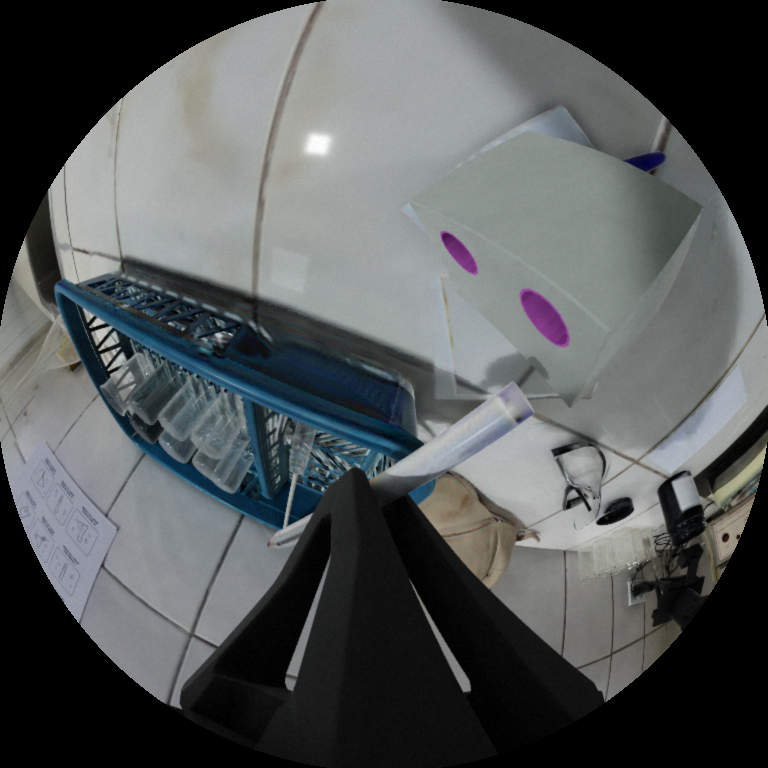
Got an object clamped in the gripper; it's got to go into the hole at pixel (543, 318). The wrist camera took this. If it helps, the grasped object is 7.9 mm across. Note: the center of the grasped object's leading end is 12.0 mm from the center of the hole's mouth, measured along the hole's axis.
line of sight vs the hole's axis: 67°
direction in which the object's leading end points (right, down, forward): [0.66, -0.60, -0.45]
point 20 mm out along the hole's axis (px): [465, 384]
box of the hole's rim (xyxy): [521, 291, 567, 345]
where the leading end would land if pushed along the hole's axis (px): [565, 359]
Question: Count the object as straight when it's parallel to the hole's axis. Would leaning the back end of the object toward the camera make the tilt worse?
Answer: No
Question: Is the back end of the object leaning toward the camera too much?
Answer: No
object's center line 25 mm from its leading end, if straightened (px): [425, 471]
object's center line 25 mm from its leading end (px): [431, 460]
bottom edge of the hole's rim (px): [565, 343]
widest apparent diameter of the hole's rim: 66 px
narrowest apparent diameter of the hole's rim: 25 px
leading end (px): [524, 396]
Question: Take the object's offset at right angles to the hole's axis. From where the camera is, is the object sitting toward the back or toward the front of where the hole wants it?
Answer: back
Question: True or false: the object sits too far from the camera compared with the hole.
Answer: True
